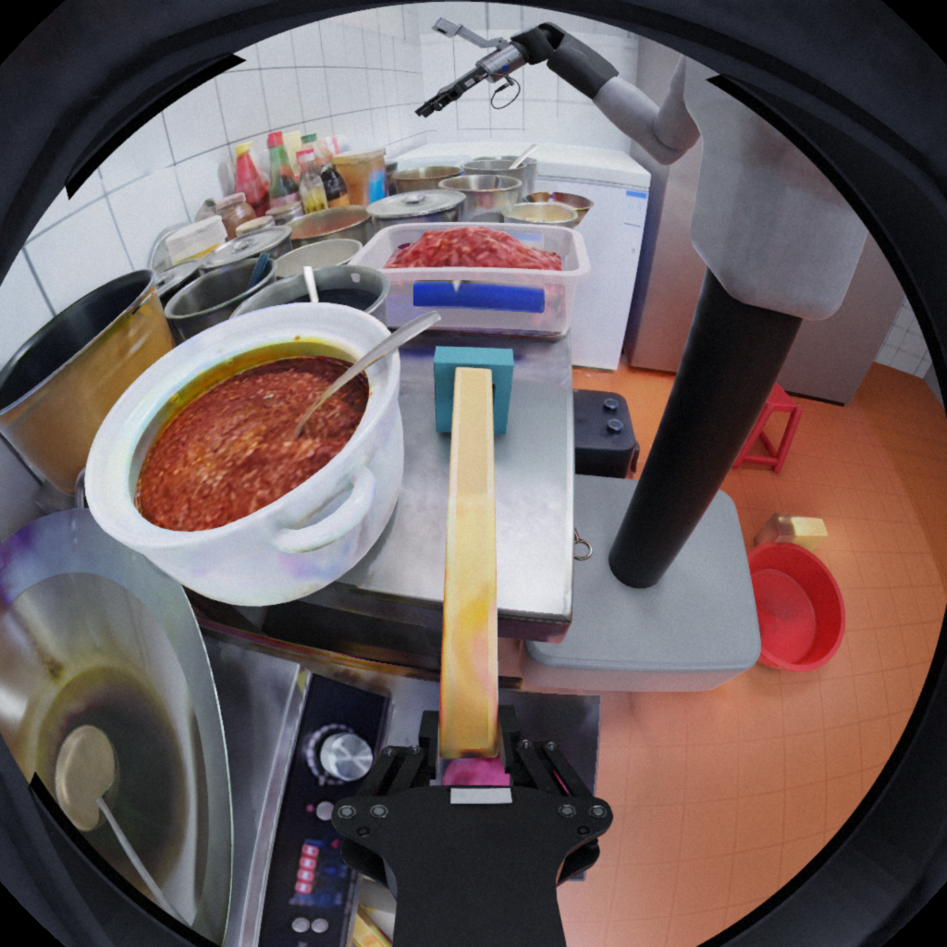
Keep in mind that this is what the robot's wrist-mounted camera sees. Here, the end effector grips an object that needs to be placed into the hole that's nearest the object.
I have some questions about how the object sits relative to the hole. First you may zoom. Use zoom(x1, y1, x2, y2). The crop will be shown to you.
zoom(380, 320, 580, 520)
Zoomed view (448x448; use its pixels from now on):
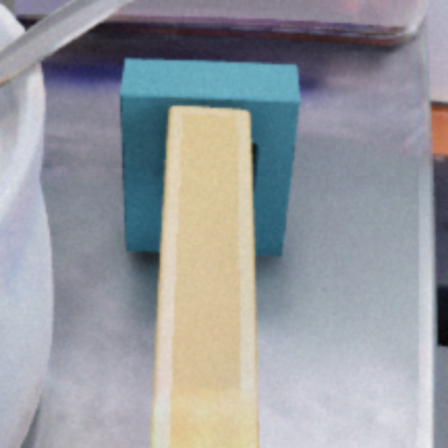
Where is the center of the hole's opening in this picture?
(216, 167)
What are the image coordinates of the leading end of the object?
(207, 129)
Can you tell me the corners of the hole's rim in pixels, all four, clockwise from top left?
(176, 140), (259, 143), (254, 194), (175, 191)
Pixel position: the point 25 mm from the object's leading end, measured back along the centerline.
(206, 184)
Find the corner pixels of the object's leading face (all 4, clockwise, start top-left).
(169, 103), (250, 107), (243, 154), (167, 150)
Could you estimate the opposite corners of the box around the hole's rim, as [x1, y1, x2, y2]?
[175, 140, 259, 194]
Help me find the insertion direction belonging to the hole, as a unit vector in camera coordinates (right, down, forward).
[0.02, -0.76, 0.64]
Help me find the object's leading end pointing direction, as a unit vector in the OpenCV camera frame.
[0.01, -0.82, 0.58]
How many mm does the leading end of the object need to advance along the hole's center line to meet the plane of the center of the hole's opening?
1.8 mm
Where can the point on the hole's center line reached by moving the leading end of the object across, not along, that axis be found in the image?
(216, 171)
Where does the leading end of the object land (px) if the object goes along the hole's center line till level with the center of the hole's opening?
(207, 126)
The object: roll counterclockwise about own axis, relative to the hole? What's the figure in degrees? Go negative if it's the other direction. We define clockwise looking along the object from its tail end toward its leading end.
-2.2
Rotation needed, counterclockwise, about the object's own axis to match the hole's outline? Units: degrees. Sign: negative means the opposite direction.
2.2
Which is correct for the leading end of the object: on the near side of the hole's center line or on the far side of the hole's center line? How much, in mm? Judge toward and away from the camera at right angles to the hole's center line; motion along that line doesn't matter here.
Near side, 17.4 mm
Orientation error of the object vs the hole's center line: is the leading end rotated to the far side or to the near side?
Near side
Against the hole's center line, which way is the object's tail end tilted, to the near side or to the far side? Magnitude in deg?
Far side, 4.9°
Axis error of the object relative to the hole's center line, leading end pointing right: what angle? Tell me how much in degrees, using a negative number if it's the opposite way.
-0.7
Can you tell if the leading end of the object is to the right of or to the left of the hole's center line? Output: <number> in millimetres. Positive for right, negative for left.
-3.2
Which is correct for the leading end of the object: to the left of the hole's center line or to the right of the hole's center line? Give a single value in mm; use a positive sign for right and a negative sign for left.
-3.2
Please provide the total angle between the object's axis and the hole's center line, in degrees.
5.0°
